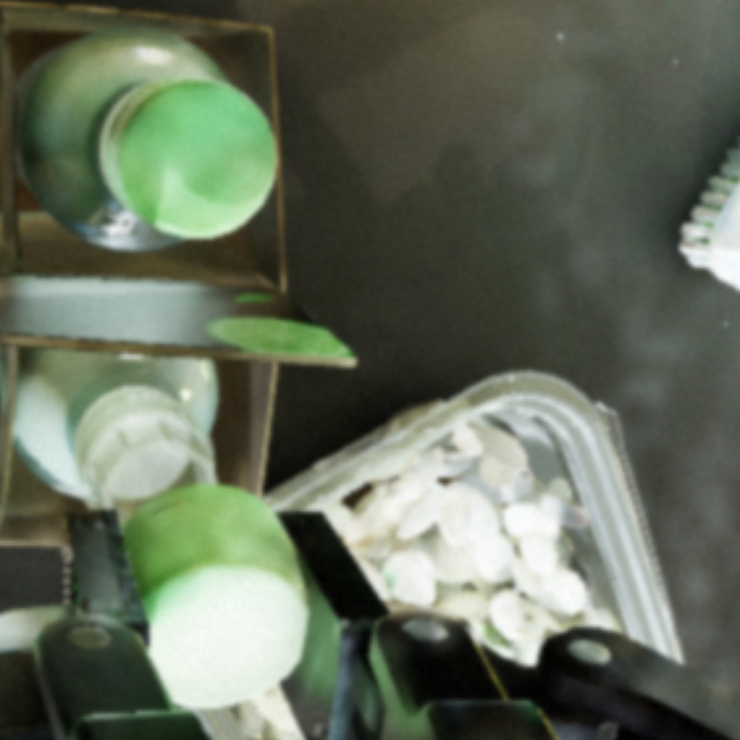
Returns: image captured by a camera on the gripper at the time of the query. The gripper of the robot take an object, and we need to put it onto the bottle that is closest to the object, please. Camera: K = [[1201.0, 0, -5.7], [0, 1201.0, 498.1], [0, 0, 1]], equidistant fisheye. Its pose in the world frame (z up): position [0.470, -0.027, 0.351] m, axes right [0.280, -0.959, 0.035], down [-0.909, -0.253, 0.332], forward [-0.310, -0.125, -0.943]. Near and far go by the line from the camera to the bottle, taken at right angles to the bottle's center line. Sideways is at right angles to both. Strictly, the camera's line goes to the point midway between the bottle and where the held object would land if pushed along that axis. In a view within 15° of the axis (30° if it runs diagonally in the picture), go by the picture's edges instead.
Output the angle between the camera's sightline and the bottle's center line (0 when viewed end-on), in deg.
22
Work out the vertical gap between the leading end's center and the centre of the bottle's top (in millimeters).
34.5
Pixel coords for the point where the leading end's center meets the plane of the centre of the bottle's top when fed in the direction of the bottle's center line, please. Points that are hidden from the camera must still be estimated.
(158, 480)
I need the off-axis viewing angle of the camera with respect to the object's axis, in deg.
37
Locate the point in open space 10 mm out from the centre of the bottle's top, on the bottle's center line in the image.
(171, 518)
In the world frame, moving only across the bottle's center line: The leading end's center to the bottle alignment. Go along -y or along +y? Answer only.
-y
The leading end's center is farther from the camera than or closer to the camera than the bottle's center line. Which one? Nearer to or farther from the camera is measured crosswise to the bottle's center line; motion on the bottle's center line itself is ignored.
Closer
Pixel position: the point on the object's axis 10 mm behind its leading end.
(210, 603)
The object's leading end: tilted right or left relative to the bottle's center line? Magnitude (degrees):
7° right
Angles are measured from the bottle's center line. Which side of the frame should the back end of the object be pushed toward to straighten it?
Right
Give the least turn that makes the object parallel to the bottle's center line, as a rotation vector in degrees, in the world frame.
[-3, 13, 0]
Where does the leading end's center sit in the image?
(198, 558)
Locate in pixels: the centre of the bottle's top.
(161, 497)
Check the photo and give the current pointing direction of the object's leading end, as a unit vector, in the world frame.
[0.23, 0.05, -0.97]
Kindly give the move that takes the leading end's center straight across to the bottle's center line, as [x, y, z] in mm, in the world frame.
[-2.8, -1.4, 0.0]
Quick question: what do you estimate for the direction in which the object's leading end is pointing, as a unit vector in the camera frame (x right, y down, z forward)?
[-0.02, -0.55, 0.84]
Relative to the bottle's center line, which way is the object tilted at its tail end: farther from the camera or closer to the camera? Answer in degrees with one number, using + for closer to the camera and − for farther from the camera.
-12
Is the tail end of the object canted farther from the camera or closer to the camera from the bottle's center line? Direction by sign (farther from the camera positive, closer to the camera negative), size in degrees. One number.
12
